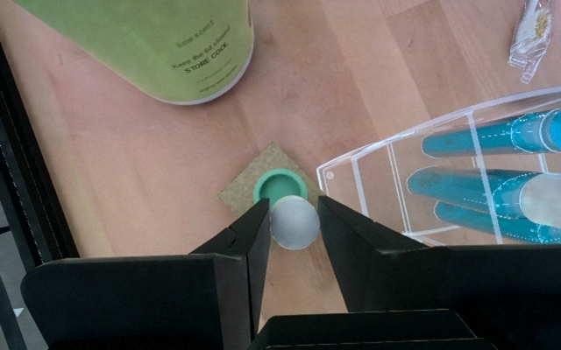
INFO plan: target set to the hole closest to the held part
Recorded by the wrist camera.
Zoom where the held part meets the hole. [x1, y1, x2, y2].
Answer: [240, 160, 360, 280]
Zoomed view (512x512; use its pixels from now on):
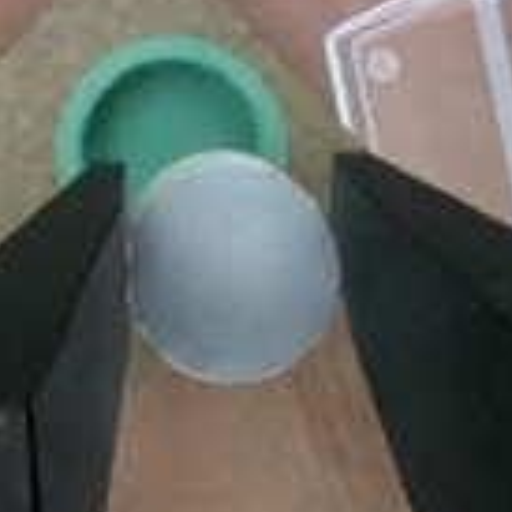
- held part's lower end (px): (221, 247)
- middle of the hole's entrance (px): (171, 151)
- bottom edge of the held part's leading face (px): (221, 344)
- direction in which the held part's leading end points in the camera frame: [-0.02, 0.05, 1.00]
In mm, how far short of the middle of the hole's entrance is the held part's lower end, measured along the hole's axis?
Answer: Unclear from nearly end-on: roughly 22 to 37 mm. A look from the side would settle it.
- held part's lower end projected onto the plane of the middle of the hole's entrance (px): (207, 219)
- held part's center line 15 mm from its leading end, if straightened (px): (231, 269)
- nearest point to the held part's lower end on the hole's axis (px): (176, 162)
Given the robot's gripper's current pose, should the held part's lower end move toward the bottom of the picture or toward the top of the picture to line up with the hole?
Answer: up
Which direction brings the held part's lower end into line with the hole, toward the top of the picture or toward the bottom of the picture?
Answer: up
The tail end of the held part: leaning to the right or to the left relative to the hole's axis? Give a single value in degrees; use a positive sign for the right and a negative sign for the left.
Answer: 0
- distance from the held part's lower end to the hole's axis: 11.5 mm
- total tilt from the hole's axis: 0°
